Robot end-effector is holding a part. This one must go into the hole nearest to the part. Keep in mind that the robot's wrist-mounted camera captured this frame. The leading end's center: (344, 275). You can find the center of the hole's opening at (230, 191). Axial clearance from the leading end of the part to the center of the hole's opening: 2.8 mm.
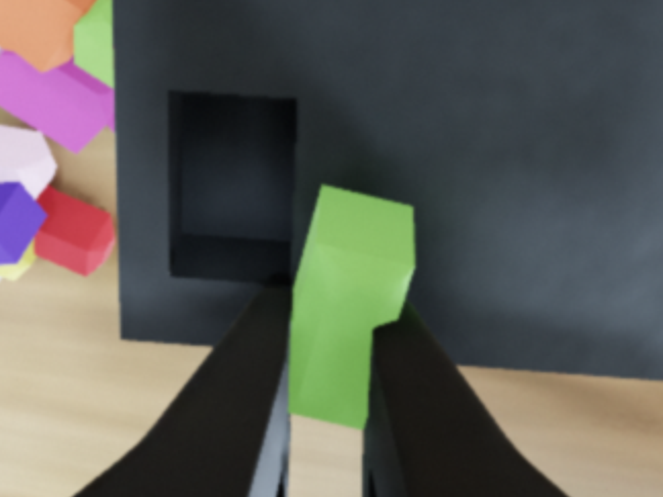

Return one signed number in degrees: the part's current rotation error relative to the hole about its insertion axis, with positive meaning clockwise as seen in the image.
11
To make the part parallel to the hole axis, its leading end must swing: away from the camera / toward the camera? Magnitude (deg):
toward, 4°
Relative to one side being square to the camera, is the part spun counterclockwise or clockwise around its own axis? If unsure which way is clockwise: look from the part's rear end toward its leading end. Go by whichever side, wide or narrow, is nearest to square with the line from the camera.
clockwise
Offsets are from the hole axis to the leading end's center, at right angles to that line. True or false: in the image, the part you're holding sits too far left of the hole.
False
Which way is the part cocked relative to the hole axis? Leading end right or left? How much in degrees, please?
0°
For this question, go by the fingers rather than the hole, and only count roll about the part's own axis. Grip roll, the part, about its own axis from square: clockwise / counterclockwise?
clockwise
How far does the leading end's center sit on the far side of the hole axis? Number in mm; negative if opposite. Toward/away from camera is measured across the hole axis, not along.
4.9
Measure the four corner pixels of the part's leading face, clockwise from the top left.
(322, 184), (413, 206), (365, 361), (278, 340)
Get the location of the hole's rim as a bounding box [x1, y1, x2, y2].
[168, 90, 297, 285]
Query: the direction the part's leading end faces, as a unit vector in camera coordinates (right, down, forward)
[0.04, -0.36, 0.93]
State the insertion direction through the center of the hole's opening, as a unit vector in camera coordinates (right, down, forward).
[0.05, -0.42, 0.90]
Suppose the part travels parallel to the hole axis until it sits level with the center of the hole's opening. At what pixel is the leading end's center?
(346, 256)
